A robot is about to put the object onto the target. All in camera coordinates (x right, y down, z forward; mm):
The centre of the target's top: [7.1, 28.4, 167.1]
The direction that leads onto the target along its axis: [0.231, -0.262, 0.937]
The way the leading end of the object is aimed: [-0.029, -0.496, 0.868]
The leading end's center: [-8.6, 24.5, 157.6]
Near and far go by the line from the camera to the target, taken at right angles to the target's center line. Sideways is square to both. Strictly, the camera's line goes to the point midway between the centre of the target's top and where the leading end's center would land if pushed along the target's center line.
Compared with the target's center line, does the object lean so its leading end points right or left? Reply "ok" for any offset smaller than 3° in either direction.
left

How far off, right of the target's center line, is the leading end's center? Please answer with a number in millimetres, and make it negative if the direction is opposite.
-14.9

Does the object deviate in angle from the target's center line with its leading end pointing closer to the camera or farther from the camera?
closer
